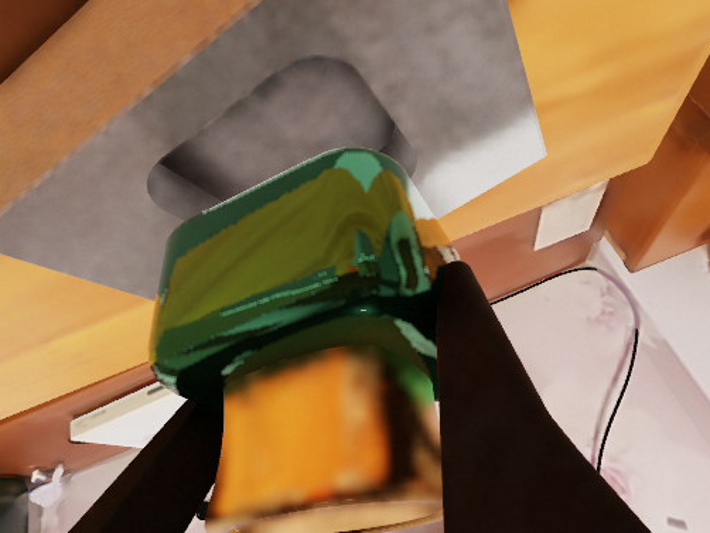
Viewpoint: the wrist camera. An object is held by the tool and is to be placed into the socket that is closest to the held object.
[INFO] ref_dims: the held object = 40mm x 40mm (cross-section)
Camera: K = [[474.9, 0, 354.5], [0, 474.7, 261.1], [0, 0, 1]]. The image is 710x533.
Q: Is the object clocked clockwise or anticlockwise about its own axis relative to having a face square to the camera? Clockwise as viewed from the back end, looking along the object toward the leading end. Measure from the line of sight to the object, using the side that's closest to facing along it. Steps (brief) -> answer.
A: Across its leading end, its midline runs from (230, 288) to (429, 206)
Square to the camera, that would run from (204, 259) to (435, 242)
So it's rolled about 29° anticlockwise
Final answer: Anticlockwise

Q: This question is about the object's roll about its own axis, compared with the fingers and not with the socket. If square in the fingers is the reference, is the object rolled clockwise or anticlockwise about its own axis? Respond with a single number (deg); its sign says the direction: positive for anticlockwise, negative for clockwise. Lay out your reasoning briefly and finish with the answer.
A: Across its leading end, its midline runs from (230, 288) to (429, 206)
Square in the fingers, that would run from (230, 288) to (429, 206)
So it's rolled about 0°
Final answer: 0

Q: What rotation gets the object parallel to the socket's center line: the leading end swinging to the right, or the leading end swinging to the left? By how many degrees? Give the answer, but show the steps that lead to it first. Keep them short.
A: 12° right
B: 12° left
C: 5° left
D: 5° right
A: Leading end at (322, 251)
30 mm back along its center line: (335, 431)
If it were straight, that would be at (383, 425)
The difference has a component of 46.2 px to the left
At about 7.43 px/mm, that's 46.2 / 7.43 = 6.2 mm
Its back end leans asin(6.2 / 30) = 12° that way, so its leading end points to the right
Final answer: B

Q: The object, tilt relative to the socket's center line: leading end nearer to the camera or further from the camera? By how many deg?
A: Further, 6°

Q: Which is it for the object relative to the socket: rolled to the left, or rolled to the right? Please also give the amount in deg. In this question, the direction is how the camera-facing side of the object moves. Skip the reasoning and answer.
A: Right, 2°

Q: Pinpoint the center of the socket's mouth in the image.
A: (295, 179)

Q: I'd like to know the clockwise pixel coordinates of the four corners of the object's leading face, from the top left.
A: (145, 233), (374, 119), (466, 265), (291, 327)

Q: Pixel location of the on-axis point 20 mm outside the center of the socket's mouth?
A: (325, 267)

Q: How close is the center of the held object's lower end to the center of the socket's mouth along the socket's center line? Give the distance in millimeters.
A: 16.8 mm

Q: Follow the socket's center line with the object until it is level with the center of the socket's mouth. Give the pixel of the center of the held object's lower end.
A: (296, 178)
